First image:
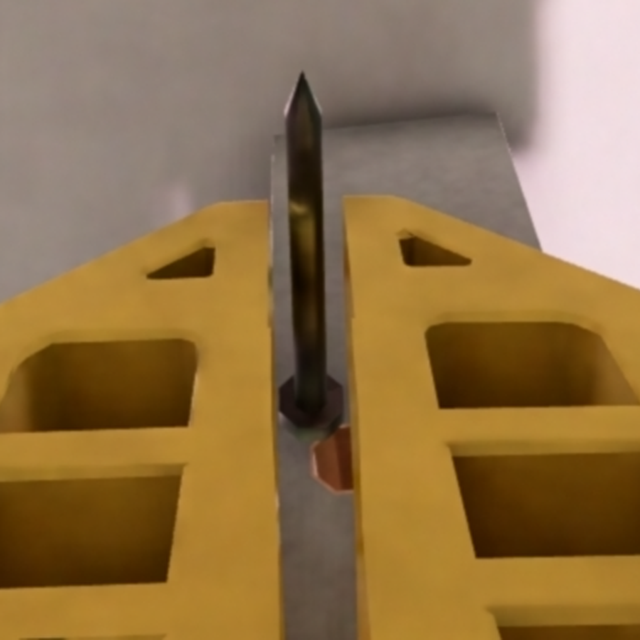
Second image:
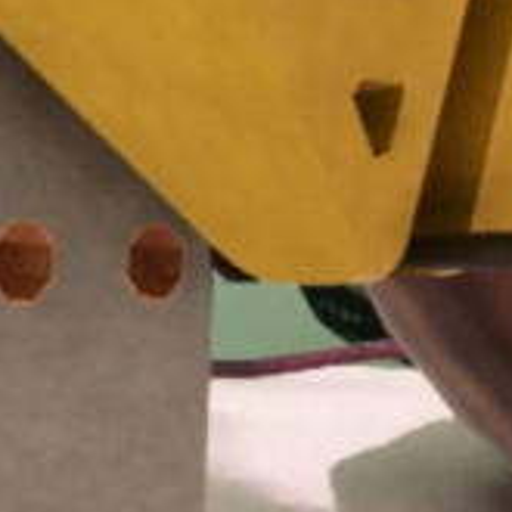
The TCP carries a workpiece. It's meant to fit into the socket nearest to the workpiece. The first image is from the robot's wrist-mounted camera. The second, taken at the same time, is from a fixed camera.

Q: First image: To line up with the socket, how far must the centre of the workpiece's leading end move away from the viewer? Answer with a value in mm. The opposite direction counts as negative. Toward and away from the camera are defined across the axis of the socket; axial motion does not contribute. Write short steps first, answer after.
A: The first image: leading end at x=311, y=411, socket at x=349, y=457
The second image: leading end at x=235, y=250, socket at x=156, y=263
Let g be the gap along the axis, d the offset away from the first image's camera, and s the offset to the right in the first image
s ≈ -2.7 mm
In the first image it looks 3.7 mm out along the axis: 0.67 g + 0.74 d + 0.01 s = 3.7
In the second image it looks -2.0 mm across the axis (down is positive): 0.99 d + 0.17 s = -2.0
Solving: g = 7.3 mm, d = -1.6 mm
Final answer: 1.6

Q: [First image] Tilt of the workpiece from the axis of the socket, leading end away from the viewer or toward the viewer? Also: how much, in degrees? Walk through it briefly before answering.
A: If it were straight, the workpiece would be seen about 44° from end-on
It's seen about 39° from end-on
Its tail end leans 44 - 39 = 5° toward the viewer, so its leading end points away from the viewer
Final answer: away, 5°

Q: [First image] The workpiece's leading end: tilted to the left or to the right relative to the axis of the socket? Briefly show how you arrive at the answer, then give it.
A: Leading end at x=311, y=411
30 mm back along its center line: x=303, y=124
If it were straight, that would be at x=267, y=107
The difference has a component of 33.2 px to the right
At about 12.91 px/mm, that's 33.2 / 12.91 = 2.6 mm
Its tail end leans asin(2.6 / 30) = 5° that way, so its leading end points to the left
Final answer: left
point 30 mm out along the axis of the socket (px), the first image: x=310, y=170
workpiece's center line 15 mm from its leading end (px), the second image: x=358, y=250
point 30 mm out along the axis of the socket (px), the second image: x=428, y=298
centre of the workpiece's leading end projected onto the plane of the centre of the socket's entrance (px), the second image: x=178, y=244
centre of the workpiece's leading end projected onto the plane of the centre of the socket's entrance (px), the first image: x=321, y=477

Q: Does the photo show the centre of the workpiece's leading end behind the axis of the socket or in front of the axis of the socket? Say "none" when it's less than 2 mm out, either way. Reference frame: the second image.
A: behind

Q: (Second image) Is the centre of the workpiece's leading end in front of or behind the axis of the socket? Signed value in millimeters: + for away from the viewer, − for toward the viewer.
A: 2.5

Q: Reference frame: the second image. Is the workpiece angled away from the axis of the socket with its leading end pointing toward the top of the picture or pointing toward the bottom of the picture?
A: down

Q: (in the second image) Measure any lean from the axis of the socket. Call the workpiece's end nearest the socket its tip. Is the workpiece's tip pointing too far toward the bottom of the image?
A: Yes
